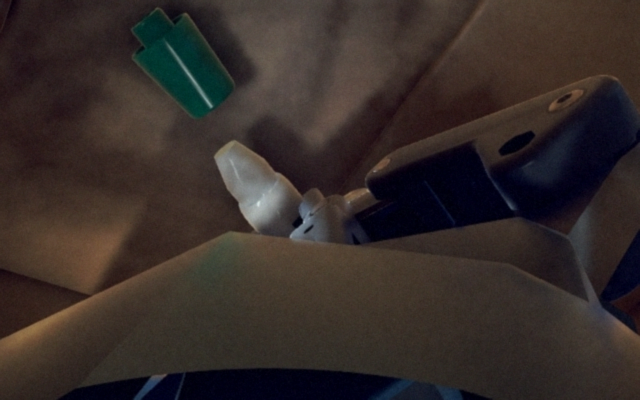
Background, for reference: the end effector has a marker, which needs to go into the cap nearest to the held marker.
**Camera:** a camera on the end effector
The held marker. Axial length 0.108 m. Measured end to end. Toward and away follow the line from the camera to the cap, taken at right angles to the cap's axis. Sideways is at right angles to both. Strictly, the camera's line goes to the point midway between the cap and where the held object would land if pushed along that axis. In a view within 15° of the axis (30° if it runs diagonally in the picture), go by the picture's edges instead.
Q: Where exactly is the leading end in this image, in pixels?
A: x=224, y=149

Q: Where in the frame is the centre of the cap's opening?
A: x=213, y=100

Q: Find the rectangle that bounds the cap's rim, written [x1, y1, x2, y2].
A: [194, 84, 233, 117]

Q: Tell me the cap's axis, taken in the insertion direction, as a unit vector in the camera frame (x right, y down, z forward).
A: [-0.54, -0.67, -0.50]

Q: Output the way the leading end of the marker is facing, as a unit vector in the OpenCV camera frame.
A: [-0.57, -0.72, -0.40]

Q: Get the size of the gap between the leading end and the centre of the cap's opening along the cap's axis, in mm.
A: 11.5 mm

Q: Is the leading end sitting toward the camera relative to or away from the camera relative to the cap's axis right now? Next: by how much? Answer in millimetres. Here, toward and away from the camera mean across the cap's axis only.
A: Toward, 5.4 mm

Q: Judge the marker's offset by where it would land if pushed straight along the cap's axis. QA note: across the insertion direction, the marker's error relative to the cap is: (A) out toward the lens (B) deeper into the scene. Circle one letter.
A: A

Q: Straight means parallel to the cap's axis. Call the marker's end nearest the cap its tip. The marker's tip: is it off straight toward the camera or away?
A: Away, by 6°.

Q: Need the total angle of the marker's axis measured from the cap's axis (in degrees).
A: 6°
